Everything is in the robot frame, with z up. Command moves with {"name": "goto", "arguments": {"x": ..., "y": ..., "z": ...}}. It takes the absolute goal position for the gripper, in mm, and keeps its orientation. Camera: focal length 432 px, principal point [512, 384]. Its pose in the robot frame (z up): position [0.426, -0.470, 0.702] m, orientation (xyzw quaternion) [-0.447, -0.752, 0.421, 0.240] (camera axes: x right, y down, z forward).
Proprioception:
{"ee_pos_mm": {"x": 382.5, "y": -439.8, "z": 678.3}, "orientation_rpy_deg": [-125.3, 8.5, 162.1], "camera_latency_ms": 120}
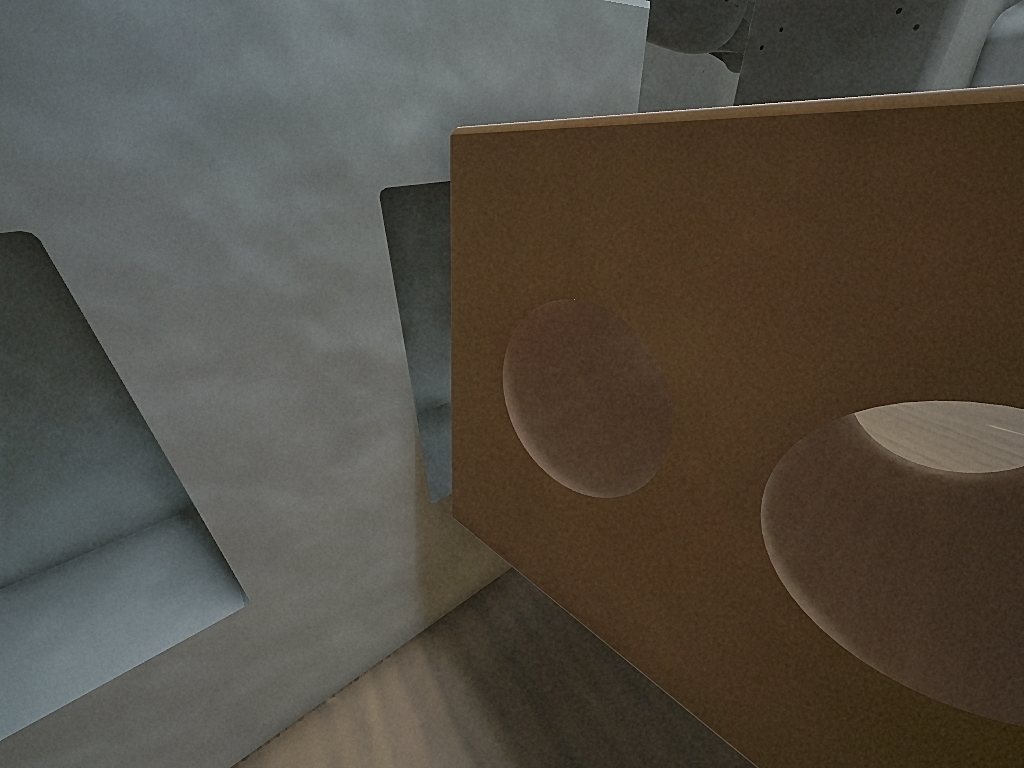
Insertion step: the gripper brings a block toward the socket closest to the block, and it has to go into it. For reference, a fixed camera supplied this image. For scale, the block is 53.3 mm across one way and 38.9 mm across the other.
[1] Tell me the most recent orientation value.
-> [-125.3, 8.5, 162.1]

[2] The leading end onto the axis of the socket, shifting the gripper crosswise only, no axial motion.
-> {"name": "goto", "arguments": {"x": 383.4, "y": -440.2, "z": 674.2}}
